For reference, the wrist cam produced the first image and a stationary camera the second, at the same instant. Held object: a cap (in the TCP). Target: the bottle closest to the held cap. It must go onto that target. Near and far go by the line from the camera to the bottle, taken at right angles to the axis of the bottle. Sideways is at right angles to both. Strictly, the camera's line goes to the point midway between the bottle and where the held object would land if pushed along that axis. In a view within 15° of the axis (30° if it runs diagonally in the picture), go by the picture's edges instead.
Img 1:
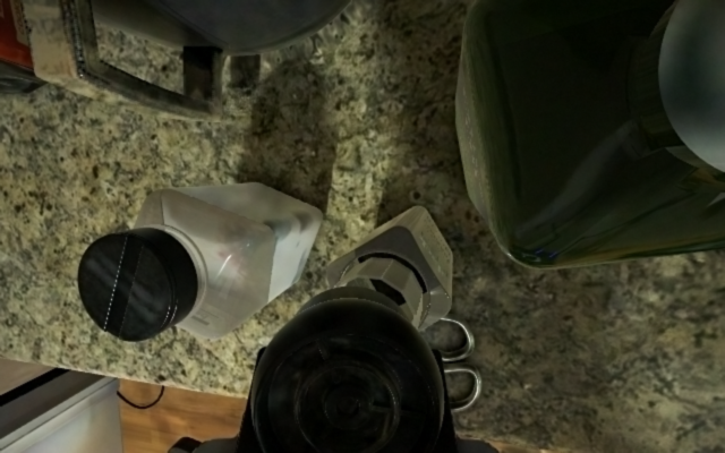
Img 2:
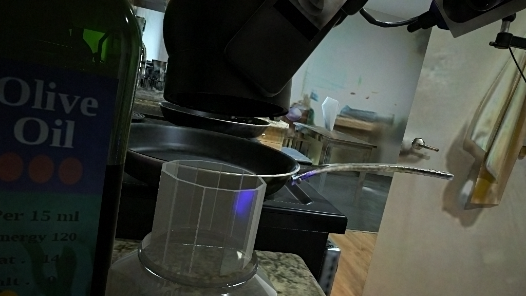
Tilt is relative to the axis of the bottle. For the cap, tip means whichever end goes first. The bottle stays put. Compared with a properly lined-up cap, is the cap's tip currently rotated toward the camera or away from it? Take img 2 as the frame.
The tip is rotated 13° toward the camera.
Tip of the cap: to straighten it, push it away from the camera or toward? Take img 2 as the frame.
Away
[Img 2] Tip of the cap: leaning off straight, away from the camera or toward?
Toward
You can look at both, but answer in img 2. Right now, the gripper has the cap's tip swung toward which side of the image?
Right
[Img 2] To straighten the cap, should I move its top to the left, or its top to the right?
Top to the right
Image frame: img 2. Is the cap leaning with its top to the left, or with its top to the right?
Top to the left
